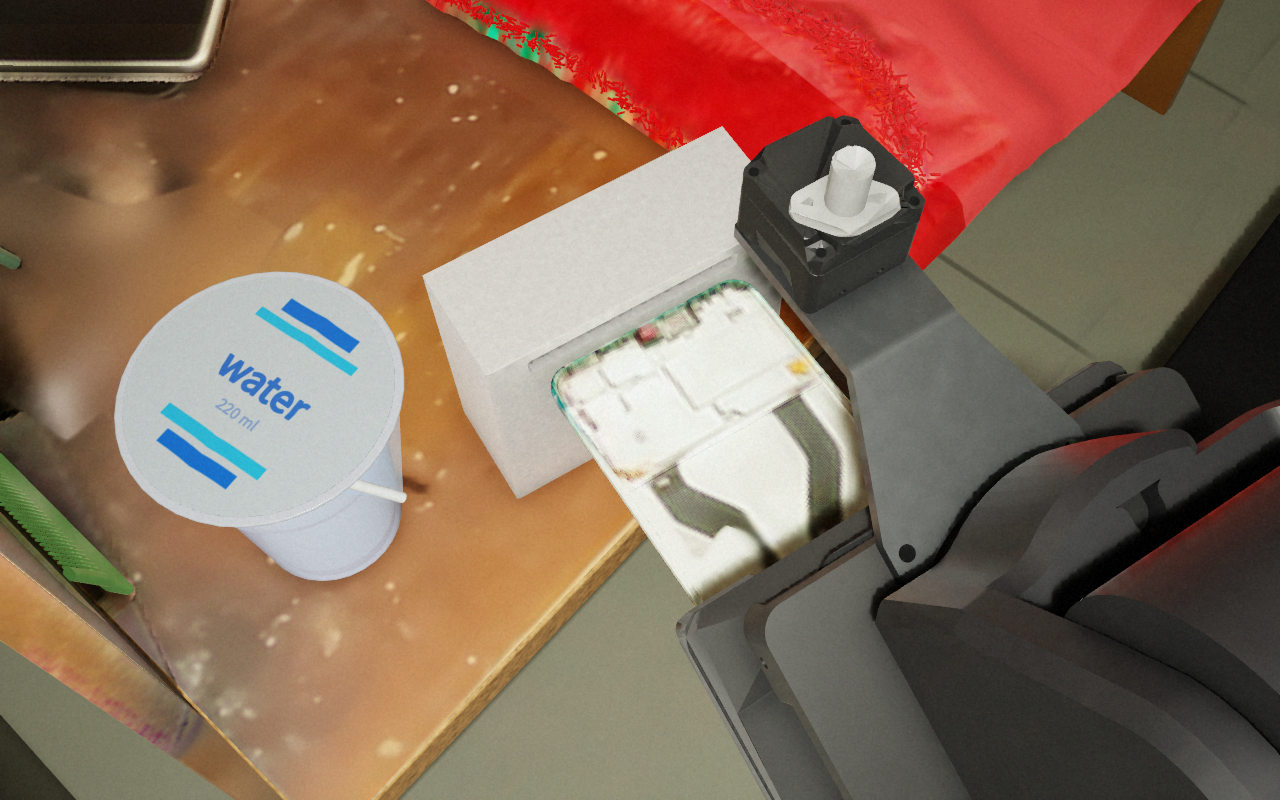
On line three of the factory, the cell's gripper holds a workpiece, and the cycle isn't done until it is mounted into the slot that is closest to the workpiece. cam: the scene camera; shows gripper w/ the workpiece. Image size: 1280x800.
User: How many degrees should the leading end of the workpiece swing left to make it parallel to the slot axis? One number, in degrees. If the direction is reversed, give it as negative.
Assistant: -2

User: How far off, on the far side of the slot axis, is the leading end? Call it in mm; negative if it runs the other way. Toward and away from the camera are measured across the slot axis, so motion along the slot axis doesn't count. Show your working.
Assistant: Leading end at (643, 327), slot at (634, 312)
Gap along the axis ≈ 1.0 mm
Pushed straight in, it lands at (641, 324)
Its miss has a component of 13.6 px away from the camera
Scale that way ≈ 1.52 px/mm
Offset = 13.6 / 1.52 = 8.9 mm
Answer: +8.9

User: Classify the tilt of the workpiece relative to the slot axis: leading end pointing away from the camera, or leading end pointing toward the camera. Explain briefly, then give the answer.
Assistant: Leading end at (643, 327)
50 mm back along its center line: (735, 447)
If it were straight, that would be at (733, 454)
The difference has a component of 3.8 px toward the camera
At about 1.2 px/mm, that's 3.8 / 1.2 = 3.2 mm
Its back end leans asin(3.2 / 50) = 4° that way, so its leading end points away from the camera
Answer: Away

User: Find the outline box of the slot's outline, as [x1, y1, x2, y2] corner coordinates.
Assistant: [527, 252, 737, 374]

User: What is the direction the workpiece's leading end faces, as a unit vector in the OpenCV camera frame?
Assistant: [-0.52, -0.71, 0.47]

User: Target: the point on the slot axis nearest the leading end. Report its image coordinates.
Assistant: (636, 315)
